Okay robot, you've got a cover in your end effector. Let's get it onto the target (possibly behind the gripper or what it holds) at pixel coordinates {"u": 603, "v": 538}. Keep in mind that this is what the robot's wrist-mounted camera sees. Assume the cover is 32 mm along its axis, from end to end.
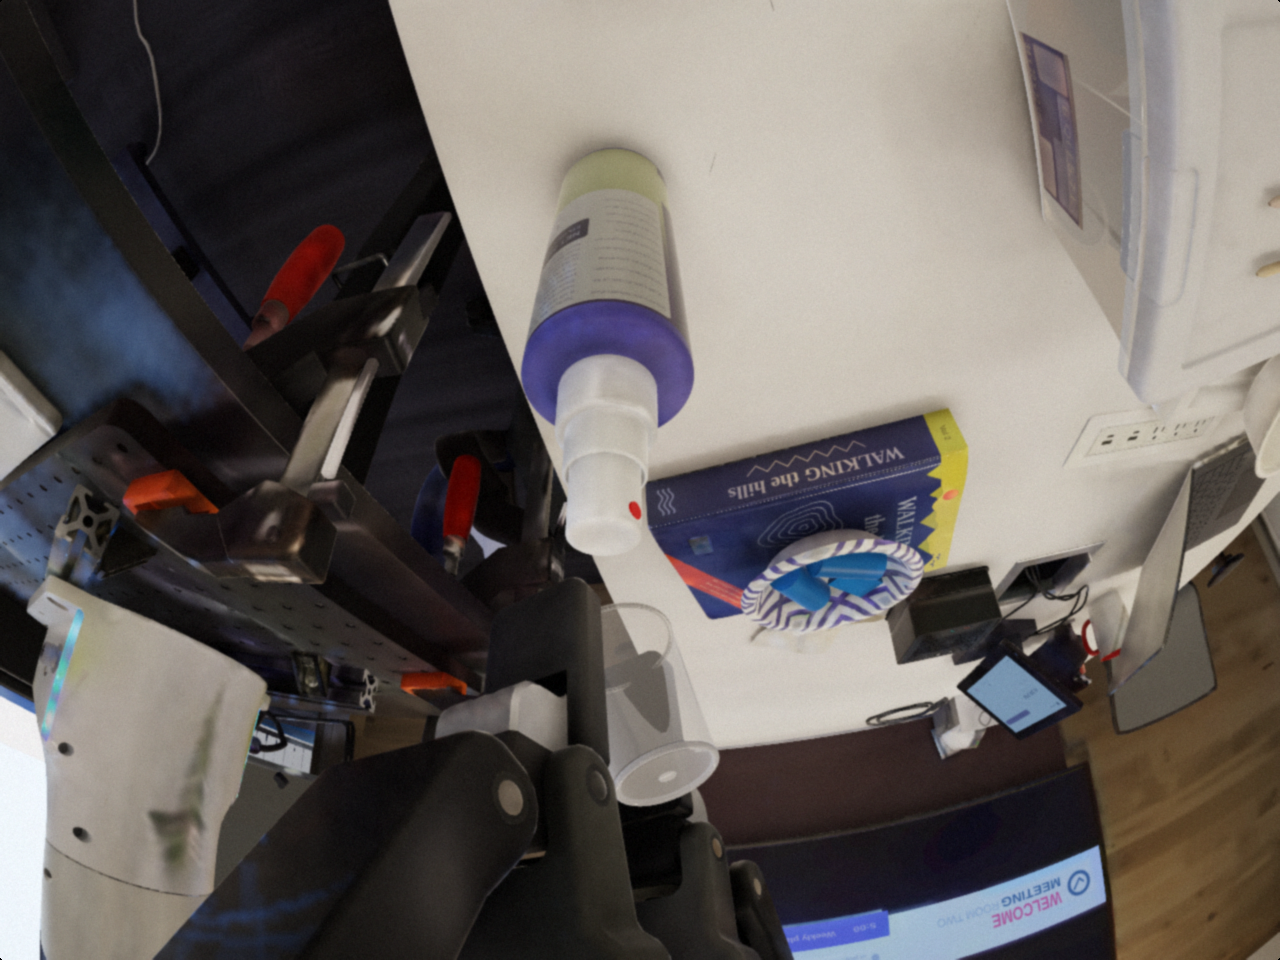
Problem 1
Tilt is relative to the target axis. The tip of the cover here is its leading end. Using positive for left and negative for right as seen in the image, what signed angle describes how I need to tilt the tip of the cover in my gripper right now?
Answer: -16°
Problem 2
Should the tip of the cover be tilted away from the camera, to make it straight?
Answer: No
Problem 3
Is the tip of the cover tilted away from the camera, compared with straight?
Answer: Yes
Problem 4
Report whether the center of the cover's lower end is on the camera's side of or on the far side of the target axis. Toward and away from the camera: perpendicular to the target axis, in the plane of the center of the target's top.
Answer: Camera's side
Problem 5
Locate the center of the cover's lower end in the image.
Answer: (612, 649)
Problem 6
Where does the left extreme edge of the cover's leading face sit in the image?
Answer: (549, 662)
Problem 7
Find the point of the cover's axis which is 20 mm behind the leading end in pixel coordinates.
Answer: (645, 726)
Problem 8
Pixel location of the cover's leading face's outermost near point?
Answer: (604, 604)
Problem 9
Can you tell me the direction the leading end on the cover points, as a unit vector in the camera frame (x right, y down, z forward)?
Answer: [-0.32, -0.47, 0.82]
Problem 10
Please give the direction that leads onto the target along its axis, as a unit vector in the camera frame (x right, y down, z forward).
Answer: [-0.02, -0.80, 0.60]
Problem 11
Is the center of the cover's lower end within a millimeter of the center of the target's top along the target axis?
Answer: No
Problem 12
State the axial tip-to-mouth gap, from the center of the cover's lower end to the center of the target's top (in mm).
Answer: 27
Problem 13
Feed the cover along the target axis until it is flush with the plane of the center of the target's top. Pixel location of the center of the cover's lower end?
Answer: (612, 534)
